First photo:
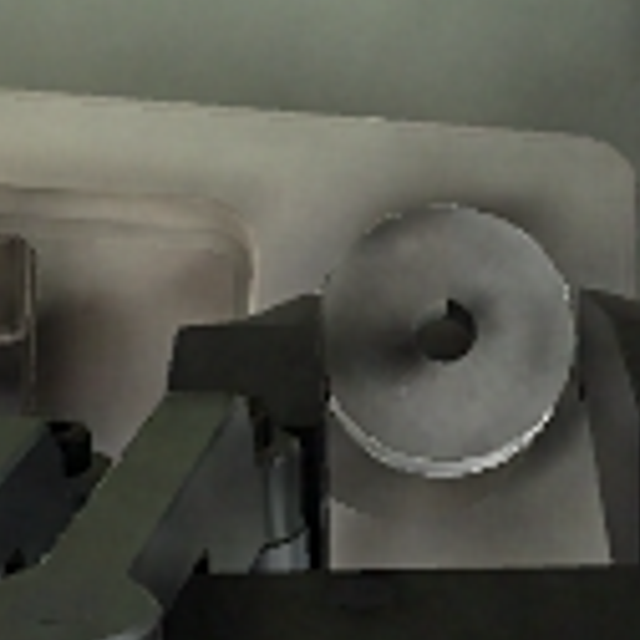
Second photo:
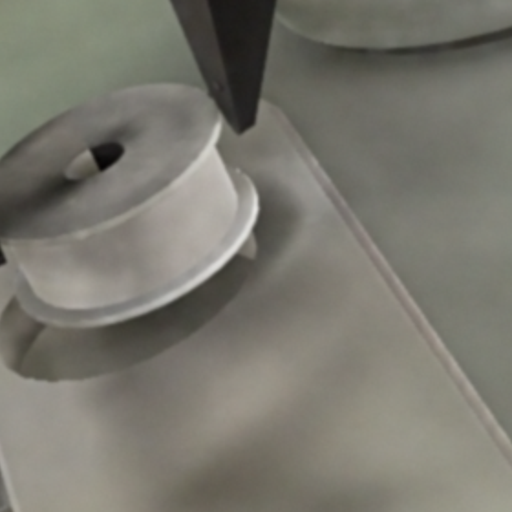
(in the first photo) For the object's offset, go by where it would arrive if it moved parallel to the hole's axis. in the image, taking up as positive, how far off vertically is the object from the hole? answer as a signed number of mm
+3.4 mm
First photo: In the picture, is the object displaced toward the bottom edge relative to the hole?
No
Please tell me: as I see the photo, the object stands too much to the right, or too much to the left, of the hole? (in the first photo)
Too much to the right
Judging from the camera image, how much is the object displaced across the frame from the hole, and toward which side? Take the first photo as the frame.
3.4 mm toward the right
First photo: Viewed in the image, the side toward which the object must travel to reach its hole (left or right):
Left
